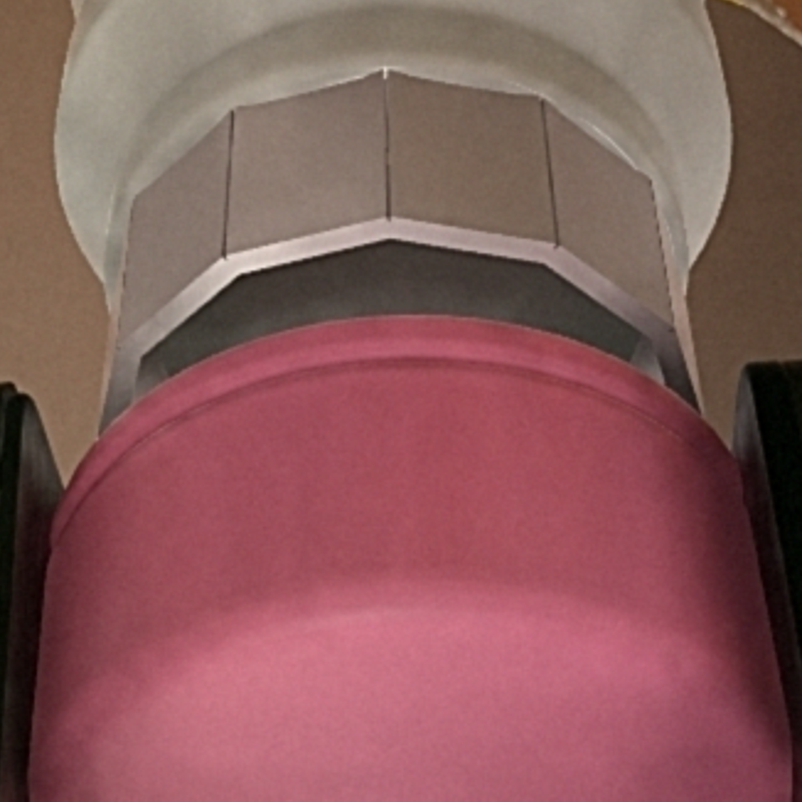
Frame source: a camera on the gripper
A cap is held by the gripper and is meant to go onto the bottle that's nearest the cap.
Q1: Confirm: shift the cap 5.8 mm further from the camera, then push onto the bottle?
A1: No. That move goes the wrong way. Shift the cap 5.8 mm nearer to the camera. Then slide it straight on.
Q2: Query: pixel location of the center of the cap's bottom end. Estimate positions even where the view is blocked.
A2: (403, 562)
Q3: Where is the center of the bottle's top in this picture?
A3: (399, 448)
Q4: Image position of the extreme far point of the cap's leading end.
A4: (409, 774)
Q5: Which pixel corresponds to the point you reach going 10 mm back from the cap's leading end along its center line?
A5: (409, 709)
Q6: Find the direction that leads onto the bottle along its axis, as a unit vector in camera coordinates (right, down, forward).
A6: [0.00, -0.66, 0.75]
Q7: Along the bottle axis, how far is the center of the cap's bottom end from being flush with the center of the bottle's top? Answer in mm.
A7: 3.4 mm
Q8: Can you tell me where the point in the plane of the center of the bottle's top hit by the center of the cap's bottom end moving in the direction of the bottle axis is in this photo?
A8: (402, 516)
